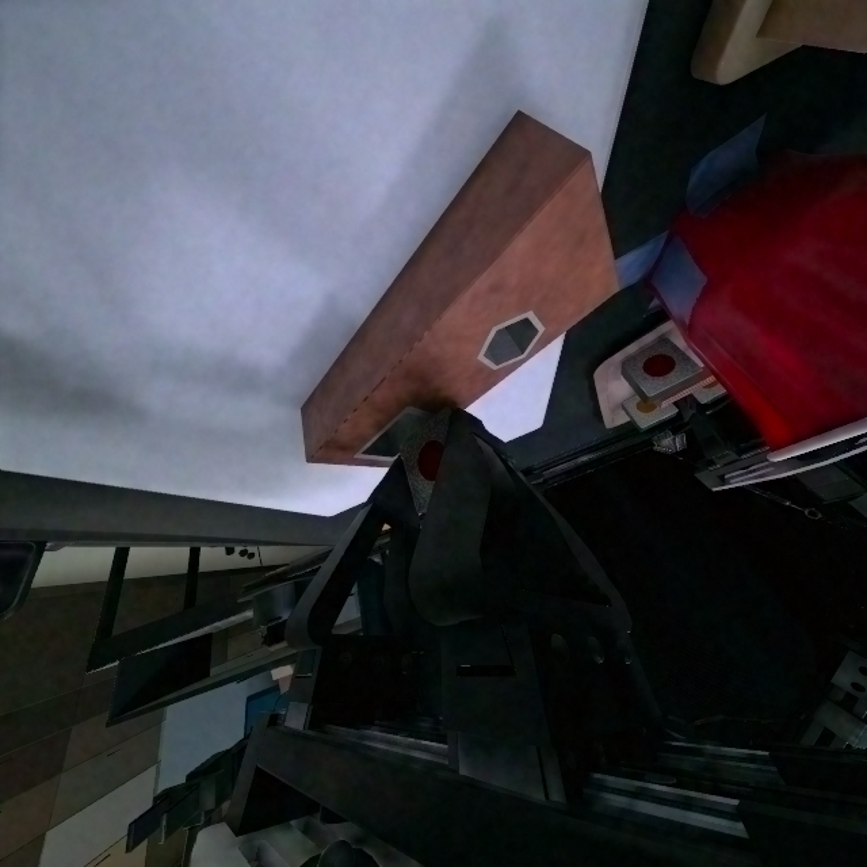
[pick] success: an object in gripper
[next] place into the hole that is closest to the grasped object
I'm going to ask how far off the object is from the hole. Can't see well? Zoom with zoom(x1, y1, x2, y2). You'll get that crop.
zoom(340, 340, 560, 560)
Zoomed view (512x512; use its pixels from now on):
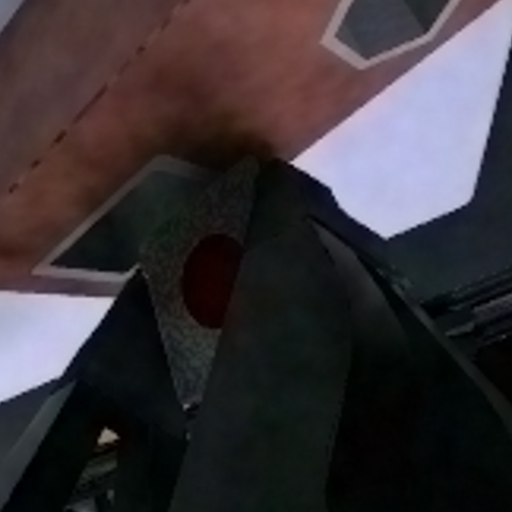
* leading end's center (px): (219, 206)
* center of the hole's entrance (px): (137, 228)
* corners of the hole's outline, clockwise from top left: (46, 266), (154, 168), (230, 190), (125, 274)
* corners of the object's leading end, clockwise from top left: (134, 243), (251, 149), (307, 168), (195, 251)
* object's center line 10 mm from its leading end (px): (235, 245)
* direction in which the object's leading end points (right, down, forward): [-0.33, -0.84, 0.42]
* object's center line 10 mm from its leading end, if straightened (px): (234, 245)
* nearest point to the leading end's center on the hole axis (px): (140, 237)
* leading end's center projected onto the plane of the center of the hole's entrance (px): (216, 198)

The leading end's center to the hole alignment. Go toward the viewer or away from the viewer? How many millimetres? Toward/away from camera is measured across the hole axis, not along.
away, 1.6 mm
